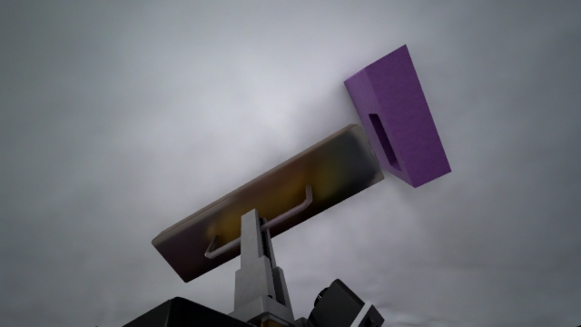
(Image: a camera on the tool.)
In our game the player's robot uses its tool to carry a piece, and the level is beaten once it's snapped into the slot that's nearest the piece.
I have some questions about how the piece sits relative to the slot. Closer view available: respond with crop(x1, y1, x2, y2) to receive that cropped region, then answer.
crop(170, 10, 440, 280)
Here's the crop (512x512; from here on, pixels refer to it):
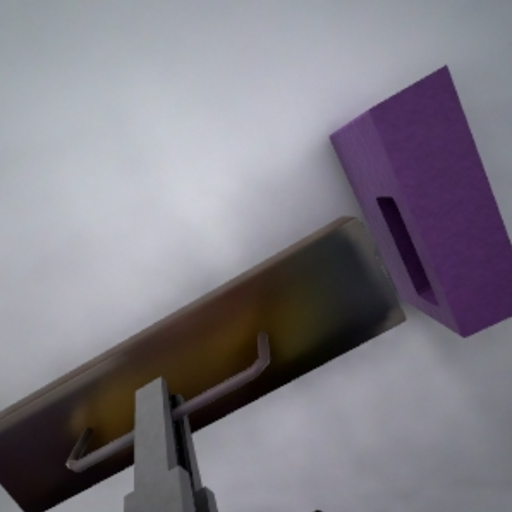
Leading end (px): [376, 266]
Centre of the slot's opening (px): [406, 251]
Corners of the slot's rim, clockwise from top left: [375, 197], [393, 197], [440, 308], [418, 296]
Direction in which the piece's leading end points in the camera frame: [0.87, -0.49, -0.10]
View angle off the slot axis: 72 deg
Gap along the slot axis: 18 mm
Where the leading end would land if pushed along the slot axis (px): [411, 248]
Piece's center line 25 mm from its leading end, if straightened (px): [330, 289]
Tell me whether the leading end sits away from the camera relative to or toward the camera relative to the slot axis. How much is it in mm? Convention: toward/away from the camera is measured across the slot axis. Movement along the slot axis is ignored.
Hard to tell from this view: somewhere between 11 mm toward and 0 mm. I'd look again from closer, or from another side.
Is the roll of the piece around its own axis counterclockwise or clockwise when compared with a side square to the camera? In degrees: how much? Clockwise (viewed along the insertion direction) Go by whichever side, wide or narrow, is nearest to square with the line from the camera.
20 deg clockwise
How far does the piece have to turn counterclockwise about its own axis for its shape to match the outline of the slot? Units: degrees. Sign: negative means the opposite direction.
0
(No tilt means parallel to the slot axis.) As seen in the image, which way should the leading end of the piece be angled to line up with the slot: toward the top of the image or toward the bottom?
bottom
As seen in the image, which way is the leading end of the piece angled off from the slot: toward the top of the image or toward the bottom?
top
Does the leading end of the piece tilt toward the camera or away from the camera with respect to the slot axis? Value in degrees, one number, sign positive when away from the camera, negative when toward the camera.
2
